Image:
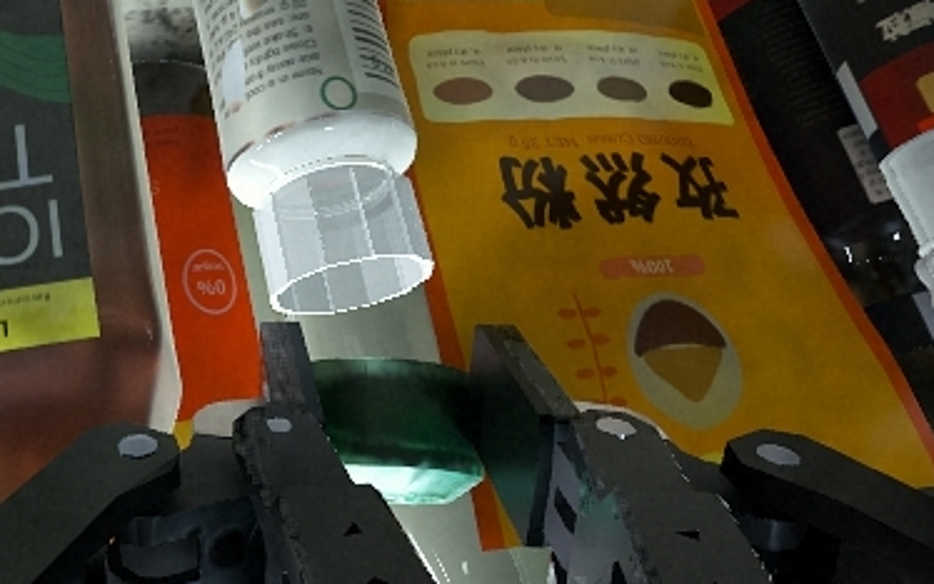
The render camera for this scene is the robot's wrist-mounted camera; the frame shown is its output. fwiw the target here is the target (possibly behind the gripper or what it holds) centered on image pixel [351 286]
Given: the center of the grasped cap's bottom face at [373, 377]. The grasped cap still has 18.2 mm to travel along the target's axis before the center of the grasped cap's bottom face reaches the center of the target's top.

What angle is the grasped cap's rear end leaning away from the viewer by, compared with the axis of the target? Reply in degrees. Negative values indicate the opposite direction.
1

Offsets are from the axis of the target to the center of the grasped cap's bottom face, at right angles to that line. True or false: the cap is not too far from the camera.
False

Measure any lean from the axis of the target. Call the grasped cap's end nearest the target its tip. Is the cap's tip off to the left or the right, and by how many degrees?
The right, 13°

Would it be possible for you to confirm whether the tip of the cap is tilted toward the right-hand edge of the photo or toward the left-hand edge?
It is tilted toward the right-hand edge.

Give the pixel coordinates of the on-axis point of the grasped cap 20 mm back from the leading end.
[374, 482]

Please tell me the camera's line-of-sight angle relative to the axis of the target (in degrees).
73 degrees

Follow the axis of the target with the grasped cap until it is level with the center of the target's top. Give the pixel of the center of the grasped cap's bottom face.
[352, 290]
